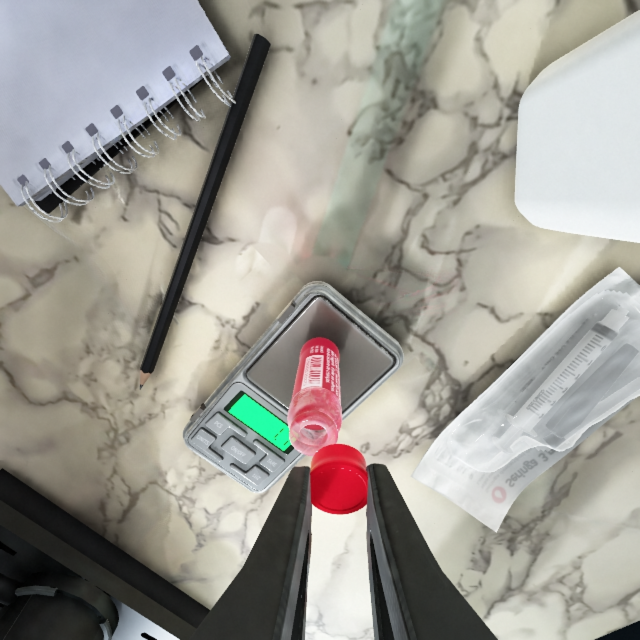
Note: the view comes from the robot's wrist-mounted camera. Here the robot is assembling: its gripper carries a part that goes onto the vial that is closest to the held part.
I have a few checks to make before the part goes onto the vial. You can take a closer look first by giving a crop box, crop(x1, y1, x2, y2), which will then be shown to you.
crop(270, 380, 420, 530)
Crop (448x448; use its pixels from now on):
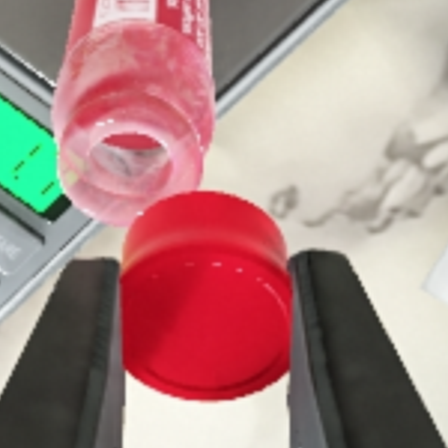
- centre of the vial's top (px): [129, 172]
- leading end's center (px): [204, 255]
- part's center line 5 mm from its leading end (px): [205, 295]
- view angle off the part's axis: 43 deg
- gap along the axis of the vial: 10 mm
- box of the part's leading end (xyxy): [122, 188, 287, 319]
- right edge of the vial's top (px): [204, 175]
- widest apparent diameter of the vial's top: 147 px
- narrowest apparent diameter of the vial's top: 121 px
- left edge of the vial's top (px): [55, 169]

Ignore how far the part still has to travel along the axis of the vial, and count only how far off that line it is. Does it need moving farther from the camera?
No.

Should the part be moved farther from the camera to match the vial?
No
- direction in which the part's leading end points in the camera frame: [0.04, -0.35, 0.94]
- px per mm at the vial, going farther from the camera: 7.8
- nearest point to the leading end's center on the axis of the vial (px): [124, 239]
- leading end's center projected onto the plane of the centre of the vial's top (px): [202, 187]
